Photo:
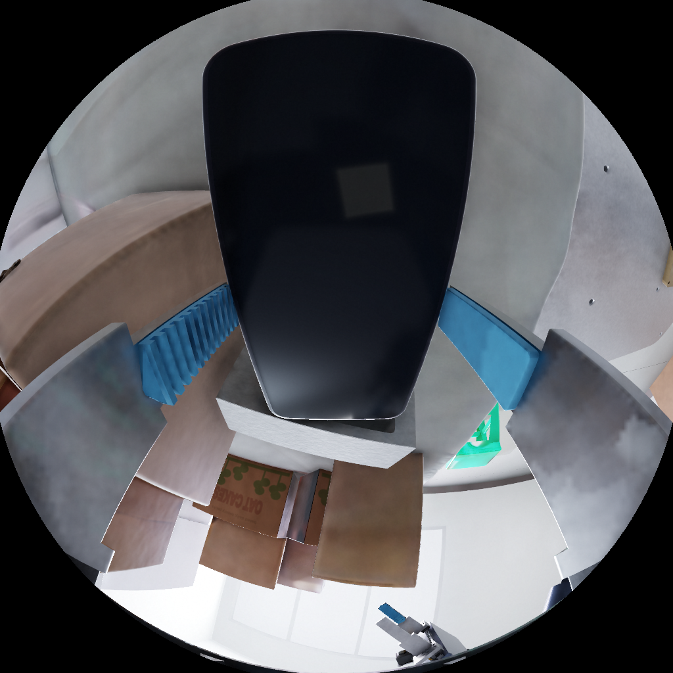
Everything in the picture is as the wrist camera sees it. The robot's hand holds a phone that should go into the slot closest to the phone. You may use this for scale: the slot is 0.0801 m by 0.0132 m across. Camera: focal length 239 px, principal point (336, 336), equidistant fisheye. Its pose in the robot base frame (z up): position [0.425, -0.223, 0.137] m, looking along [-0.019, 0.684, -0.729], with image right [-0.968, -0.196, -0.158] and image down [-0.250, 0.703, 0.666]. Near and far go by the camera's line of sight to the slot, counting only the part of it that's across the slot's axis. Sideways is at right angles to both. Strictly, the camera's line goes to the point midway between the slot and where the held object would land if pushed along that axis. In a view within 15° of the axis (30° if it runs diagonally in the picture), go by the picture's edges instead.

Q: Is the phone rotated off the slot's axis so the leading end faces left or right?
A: Right
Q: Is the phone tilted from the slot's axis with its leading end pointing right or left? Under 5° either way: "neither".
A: Right
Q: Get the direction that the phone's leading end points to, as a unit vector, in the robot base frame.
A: [-0.20, 0.98, 0.03]
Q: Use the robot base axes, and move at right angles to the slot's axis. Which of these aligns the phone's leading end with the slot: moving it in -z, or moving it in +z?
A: -z
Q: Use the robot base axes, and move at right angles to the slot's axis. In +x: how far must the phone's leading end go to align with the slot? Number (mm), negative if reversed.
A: 0.5
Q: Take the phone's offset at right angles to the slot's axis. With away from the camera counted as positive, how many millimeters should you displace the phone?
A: 4.7 mm
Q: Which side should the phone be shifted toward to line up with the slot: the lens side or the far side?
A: the far side
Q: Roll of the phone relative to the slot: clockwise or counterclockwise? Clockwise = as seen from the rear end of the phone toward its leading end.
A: Counterclockwise
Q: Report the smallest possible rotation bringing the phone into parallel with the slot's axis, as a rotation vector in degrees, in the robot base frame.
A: [-2, 0, -12]
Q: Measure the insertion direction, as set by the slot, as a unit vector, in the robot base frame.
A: [0.00, 1.00, 0.00]
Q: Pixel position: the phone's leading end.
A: (337, 414)
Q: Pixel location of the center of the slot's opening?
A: (335, 412)
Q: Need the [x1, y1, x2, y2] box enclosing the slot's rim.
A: [270, 387, 395, 434]
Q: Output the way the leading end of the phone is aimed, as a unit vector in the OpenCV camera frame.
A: [0.00, 0.76, 0.65]
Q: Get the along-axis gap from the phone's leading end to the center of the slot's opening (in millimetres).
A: 7.4
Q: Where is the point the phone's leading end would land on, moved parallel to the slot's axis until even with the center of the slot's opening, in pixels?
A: (334, 419)
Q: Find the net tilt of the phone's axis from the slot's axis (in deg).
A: 12
